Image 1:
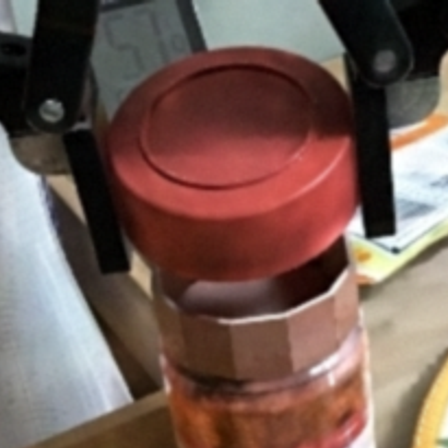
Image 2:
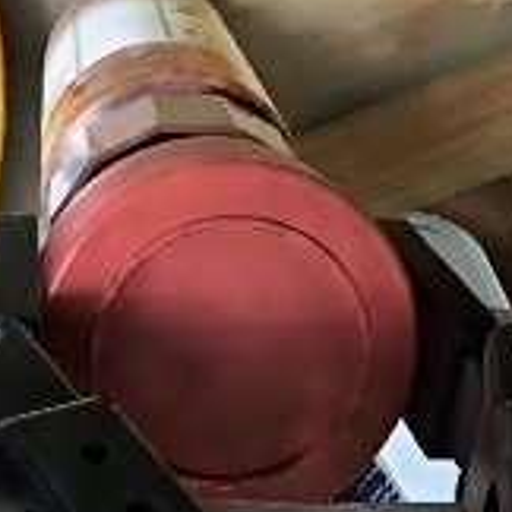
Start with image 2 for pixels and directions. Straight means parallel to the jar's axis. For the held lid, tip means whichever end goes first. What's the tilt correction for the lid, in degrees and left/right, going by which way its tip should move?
5° right
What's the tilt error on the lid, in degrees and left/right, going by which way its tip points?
5° left
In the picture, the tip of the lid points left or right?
left
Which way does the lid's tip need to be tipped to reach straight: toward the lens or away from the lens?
Toward the lens, by 13°.
